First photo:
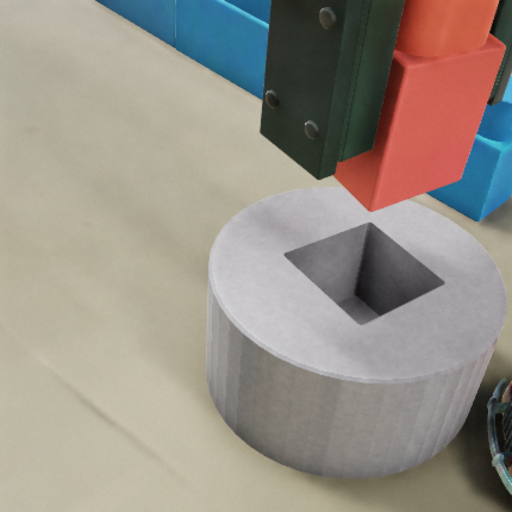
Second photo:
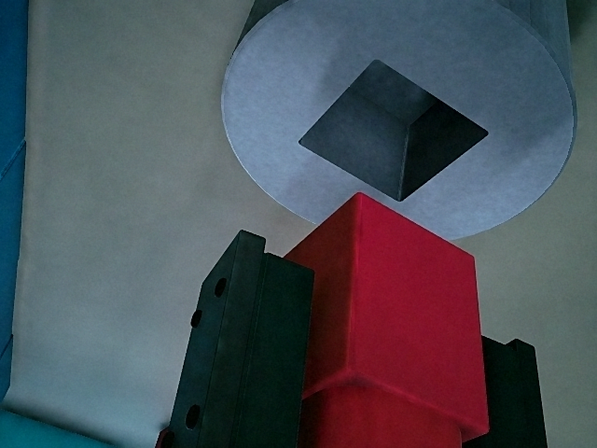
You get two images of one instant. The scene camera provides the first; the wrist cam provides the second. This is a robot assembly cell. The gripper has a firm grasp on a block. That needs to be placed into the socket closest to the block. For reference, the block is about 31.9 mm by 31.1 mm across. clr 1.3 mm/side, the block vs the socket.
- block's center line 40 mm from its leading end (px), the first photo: (414, 12)
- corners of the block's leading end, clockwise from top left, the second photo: (271, 266), (358, 189), (476, 256), (379, 319)
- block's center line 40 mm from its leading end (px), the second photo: (363, 438)
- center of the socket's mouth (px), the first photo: (365, 269)
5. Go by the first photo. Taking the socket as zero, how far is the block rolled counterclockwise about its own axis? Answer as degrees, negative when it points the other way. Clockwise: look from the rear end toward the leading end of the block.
-2
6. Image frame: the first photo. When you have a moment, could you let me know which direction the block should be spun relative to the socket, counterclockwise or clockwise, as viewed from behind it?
Counterclockwise
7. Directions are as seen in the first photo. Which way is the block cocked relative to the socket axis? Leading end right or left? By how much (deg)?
left, 2°
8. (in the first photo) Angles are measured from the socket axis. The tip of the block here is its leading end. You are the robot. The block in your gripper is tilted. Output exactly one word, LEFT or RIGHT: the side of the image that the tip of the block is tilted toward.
LEFT
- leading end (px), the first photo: (379, 159)
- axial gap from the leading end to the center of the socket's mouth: 36 mm
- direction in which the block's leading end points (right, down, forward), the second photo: [0.11, -0.75, 0.66]
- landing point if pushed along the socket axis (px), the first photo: (357, 266)
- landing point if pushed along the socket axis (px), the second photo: (388, 145)
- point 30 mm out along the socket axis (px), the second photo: (374, 231)
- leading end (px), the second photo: (370, 261)
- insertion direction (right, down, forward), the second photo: [0.19, -0.77, 0.61]
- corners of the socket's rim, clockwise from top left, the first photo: (281, 254), (370, 221), (446, 283), (360, 326)
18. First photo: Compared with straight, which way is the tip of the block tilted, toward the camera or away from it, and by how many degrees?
Away from the camera, 5°
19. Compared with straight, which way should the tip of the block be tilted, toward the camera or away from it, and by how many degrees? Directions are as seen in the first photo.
Toward the camera, 5°
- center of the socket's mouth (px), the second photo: (389, 138)
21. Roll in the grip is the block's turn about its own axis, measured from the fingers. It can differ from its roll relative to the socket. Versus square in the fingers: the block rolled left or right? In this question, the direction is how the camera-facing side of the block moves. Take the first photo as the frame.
left
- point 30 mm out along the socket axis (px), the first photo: (384, 182)
